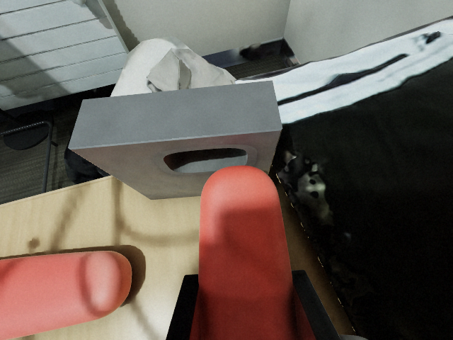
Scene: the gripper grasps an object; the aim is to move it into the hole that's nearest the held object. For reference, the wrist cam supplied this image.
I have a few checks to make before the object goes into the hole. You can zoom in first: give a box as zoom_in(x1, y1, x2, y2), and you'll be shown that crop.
zoom_in(120, 60, 400, 340)
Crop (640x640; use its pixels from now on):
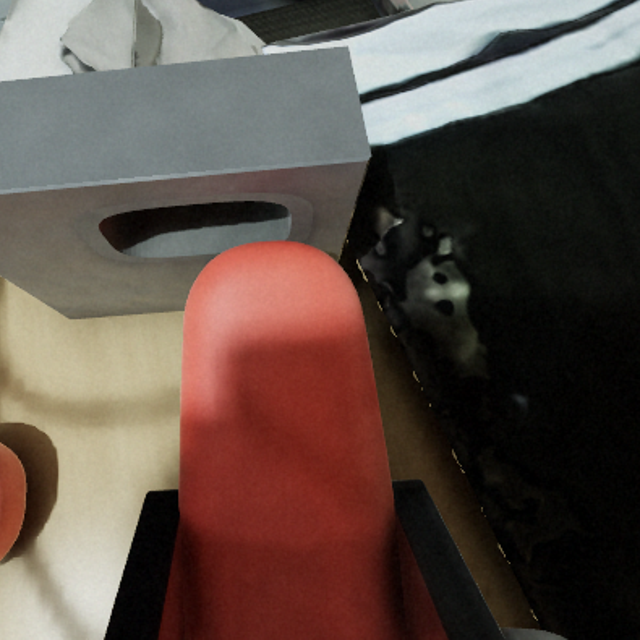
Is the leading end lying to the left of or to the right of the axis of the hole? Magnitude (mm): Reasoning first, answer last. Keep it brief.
Leading end at [267, 242], hole at [198, 232]
Gap along the axis ≈ 3.8 mm
Pushed straight in, it lands at [265, 225]
Its miss has a component of 67.8 px right
Scale that way ≈ 4.88 px/mm
Offset = 67.8 / 4.88 = 13.9 mm
Final answer: 13.9 mm right
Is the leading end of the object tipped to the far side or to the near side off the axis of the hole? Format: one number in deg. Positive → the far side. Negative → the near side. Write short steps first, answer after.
If it were straight, the object would be seen about 65° from end-on
It's seen about 83° from end-on
Its tail end leans 83 - 65 = 18° to the far side, so its leading end points to the near side
Final answer: -18
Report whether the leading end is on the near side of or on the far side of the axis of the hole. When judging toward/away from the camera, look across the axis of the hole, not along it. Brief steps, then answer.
Leading end at [267, 242], hole at [198, 232]
Gap along the axis ≈ 3.8 mm
Pushed straight in, it lands at [265, 225]
Its miss has a component of 2.9 px to the near side
Scale that way ≈ 2.21 px/mm
Offset = 2.9 / 2.21 = 1.3 mm
Final answer: Near side
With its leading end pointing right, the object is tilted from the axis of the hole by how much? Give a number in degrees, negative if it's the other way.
0
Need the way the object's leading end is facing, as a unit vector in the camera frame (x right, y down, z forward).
[-0.06, -0.99, 0.11]
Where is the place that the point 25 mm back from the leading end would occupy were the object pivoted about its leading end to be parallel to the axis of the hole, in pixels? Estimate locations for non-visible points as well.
[278, 370]
